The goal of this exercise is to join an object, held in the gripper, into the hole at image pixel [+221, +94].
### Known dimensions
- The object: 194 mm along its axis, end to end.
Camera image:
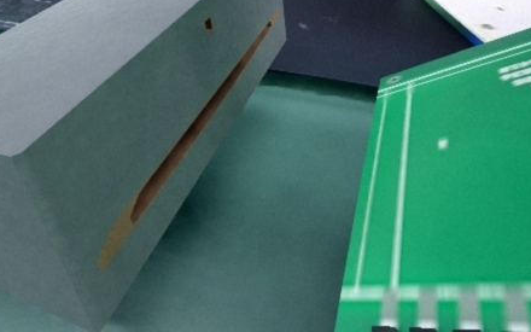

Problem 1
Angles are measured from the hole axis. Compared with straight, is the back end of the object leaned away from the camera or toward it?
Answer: Toward the camera

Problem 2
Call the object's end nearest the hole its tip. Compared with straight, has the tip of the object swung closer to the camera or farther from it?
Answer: farther

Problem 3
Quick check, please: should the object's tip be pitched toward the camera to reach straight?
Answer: Yes

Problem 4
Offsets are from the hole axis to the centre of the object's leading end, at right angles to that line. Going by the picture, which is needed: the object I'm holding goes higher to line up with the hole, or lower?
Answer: higher

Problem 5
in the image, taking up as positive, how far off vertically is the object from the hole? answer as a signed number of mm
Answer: -15.3 mm

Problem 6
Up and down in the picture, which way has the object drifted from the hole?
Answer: Down

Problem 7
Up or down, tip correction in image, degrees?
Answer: Up 20°

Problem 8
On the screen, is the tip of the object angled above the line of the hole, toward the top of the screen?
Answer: No

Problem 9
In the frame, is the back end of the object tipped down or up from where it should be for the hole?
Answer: up
